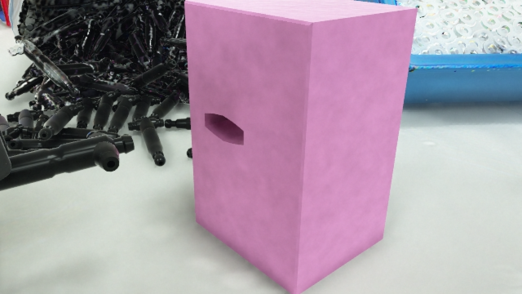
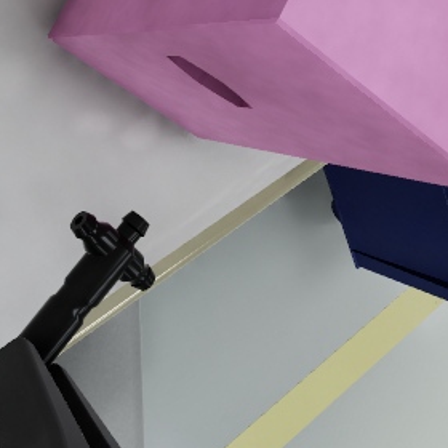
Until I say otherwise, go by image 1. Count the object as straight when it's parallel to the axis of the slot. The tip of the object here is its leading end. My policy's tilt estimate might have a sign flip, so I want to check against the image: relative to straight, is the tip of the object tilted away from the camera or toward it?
The tip is tilted toward the camera.

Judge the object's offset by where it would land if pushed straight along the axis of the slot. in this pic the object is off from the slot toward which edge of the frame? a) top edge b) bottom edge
a

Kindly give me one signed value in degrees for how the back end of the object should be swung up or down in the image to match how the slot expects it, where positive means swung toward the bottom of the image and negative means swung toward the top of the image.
+2°

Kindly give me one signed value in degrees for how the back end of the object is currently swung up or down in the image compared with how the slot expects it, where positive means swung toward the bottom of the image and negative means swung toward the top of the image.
-2°

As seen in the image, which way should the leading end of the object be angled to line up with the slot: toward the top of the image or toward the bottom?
top
